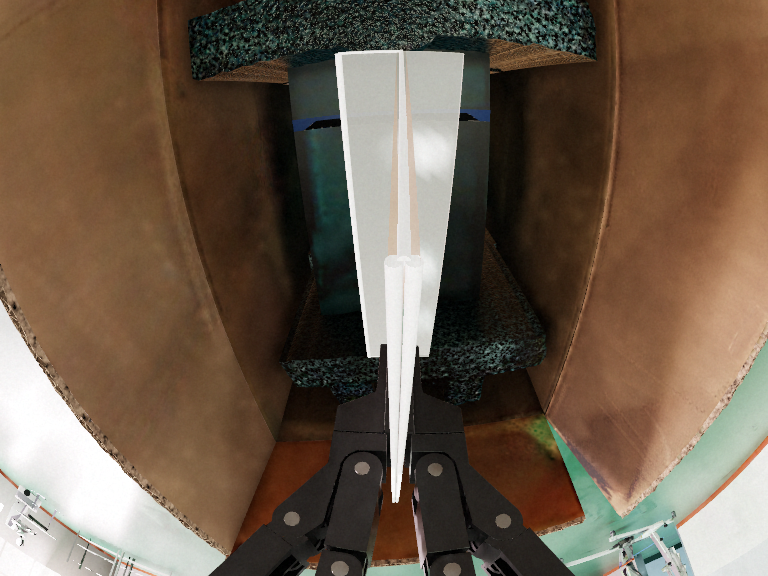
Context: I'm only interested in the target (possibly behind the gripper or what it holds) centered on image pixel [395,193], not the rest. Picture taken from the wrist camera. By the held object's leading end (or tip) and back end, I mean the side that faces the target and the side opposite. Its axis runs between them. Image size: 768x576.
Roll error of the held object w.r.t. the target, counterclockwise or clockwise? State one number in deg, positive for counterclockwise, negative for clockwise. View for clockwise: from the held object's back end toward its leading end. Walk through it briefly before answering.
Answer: Across its leading end, its midline runs from (355, 256) to (443, 255)
Matched to the target, that would run from (355, 257) to (443, 254)
So it's rolled about 2° clockwise
=> -2
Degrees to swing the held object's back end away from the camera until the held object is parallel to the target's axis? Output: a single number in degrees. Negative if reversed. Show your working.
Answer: If it were straight, the held object would be seen about 26° from end-on
It's seen about 44° from end-on
Its back end leans 44 - 26 = 18° farther from the camera, so its leading end points closer to the camera
=> -18
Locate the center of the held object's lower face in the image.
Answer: (399, 255)
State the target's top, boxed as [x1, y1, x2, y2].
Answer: [285, 51, 489, 314]
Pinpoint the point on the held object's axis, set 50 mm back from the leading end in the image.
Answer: (401, 338)
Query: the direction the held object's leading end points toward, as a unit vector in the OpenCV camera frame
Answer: [0.01, -0.76, 0.66]
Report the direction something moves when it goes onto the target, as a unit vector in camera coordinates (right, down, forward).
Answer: [0.01, -0.52, 0.85]
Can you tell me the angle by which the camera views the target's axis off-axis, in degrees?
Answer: 16°
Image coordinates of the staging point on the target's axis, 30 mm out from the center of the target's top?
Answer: (395, 204)
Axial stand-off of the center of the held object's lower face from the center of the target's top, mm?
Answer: Hard to tell from this far: roughly 106 to 136 mm. A closer look would help.
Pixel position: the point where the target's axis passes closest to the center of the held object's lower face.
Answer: (399, 256)
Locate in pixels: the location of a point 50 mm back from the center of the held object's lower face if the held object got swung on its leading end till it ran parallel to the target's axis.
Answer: (402, 311)
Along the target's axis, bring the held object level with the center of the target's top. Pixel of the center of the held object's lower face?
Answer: (395, 193)
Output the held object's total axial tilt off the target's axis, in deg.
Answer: 18°
